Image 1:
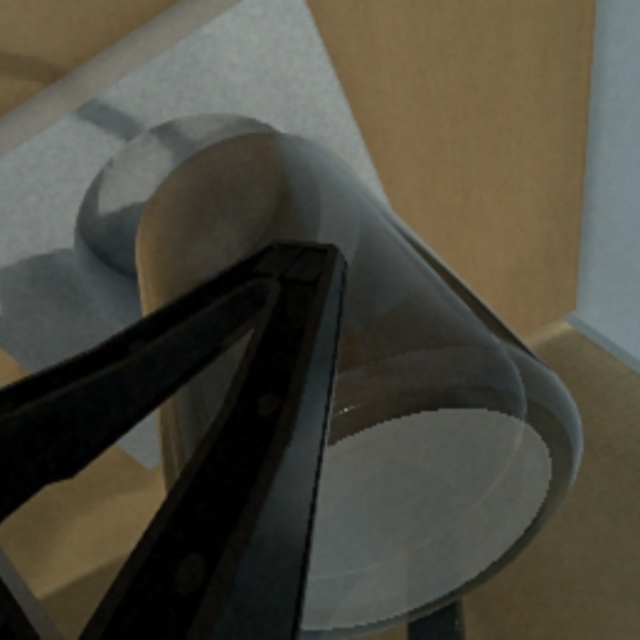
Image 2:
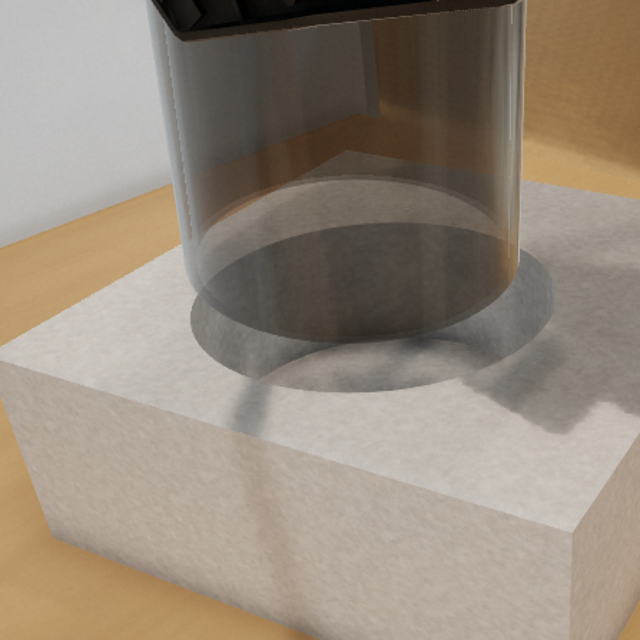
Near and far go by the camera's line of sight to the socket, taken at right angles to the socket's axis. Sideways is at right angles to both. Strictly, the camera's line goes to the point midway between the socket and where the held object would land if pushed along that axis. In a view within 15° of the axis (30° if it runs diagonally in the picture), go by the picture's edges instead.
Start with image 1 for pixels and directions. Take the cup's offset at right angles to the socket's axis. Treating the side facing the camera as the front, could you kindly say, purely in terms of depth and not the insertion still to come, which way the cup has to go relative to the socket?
Toward the front
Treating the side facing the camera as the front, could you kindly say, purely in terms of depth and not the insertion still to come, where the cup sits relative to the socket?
Behind it
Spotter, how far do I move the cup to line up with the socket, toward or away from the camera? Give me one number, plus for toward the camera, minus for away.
+9.6 mm
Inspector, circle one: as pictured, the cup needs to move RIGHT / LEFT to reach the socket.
Left
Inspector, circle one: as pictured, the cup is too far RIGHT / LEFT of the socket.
Right
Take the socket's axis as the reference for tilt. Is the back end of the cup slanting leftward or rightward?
It slants leftward.
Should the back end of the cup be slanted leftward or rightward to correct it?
It should be slanted rightward.
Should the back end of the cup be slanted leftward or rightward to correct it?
It should be slanted rightward.
